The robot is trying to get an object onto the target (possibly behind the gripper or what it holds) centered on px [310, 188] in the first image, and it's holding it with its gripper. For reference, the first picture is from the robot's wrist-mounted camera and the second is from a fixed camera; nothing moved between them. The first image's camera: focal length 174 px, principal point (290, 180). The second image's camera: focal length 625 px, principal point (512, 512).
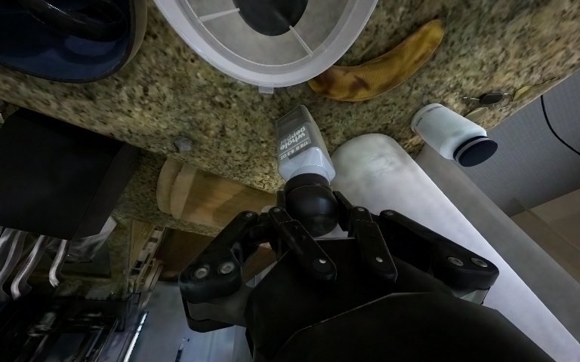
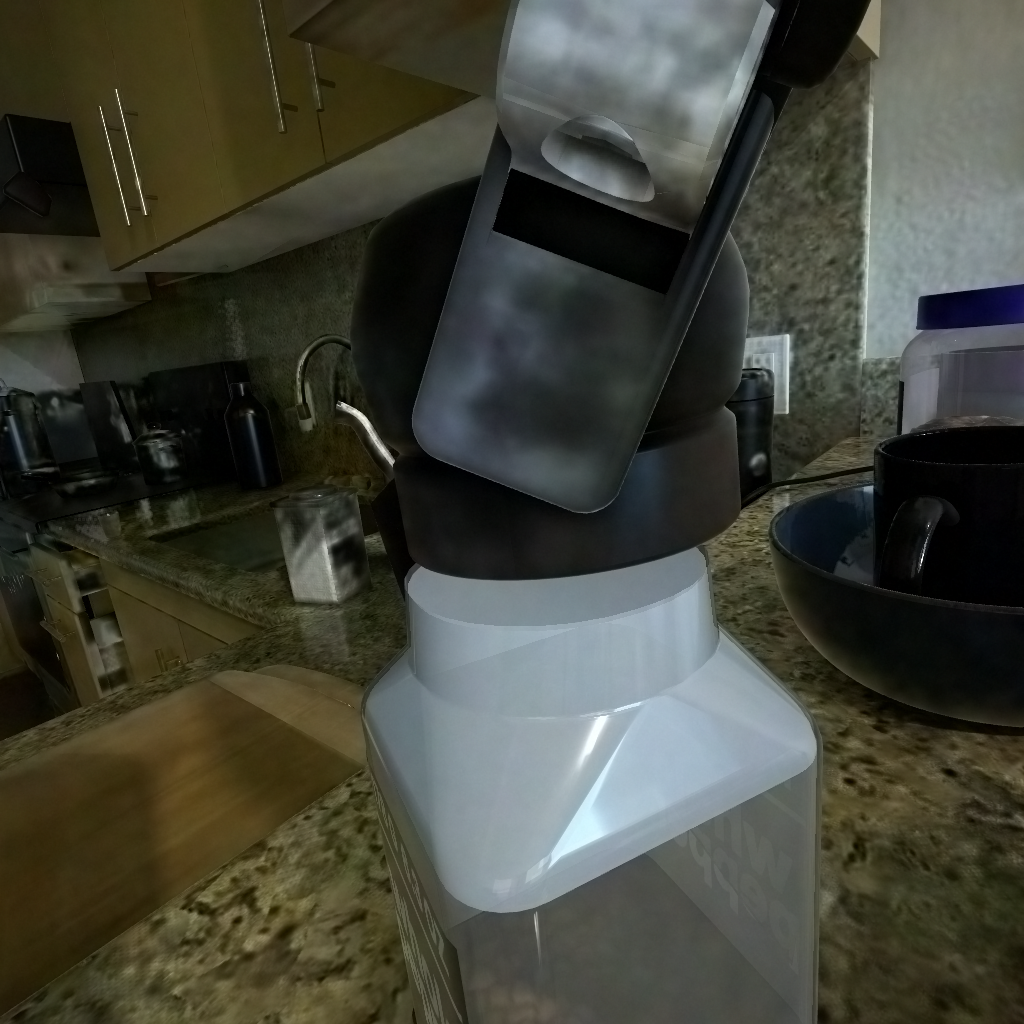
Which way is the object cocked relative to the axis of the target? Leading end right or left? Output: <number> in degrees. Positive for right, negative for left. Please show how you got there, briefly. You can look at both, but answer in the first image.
Leading end at (306, 189)
30 mm back along its center line: (310, 214)
If it were straight, that would be at (311, 213)
The difference has a component of 0.9 px left
At about 1.12 px/mm, that's 0.9 / 1.12 = 0.8 mm
Its rear end leans asin(0.8 / 30) = 2° that way, so its leading end points right
Final answer: 2
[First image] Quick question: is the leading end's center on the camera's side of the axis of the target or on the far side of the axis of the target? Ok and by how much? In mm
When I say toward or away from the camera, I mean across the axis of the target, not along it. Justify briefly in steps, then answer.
The first image: leading end at (306, 189), target at (310, 188)
The second image: leading end at (570, 523), target at (553, 560)
Let g be the gap along the axis, d the offset away from the first image's camera, and s the offset to the right in the first image
s ≈ -4.5 mm
In the first image it looks 0.3 mm out along the axis: 0.74 g + 0.67 d + 0.01 s = 0.3
In the second image it looks 3.0 mm across the axis (right is positive): -0.99 d + 0.1 s = 3.0
Solving: g = 3.6 mm, d = -3.5 mm
Final answer: Camera's side, 3.5 mm
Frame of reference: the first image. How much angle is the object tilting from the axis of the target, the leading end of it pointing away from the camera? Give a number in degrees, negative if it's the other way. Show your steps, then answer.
Leading end at (306, 189)
30 mm back along its center line: (310, 214)
If it were straight, that would be at (311, 213)
The difference has a component of 0.8 px away from the camera
At about 0.63 px/mm, that's 0.8 / 0.63 = 1.3 mm
Its rear end leans asin(1.3 / 30) = 2° that way, so its leading end points towards the camera
Final answer: -2
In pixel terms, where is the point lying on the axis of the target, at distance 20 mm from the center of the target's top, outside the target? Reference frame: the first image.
(314, 203)
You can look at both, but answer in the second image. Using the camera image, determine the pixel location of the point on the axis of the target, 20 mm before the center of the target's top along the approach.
(538, 419)
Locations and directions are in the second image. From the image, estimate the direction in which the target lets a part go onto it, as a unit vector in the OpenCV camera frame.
[0.11, 0.96, 0.26]
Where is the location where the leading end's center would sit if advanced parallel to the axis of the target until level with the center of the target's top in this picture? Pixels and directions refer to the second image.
(572, 547)
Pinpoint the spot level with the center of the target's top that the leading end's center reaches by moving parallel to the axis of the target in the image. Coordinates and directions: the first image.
(305, 186)
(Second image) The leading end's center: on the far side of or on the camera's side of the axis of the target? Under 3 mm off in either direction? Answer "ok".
Far side
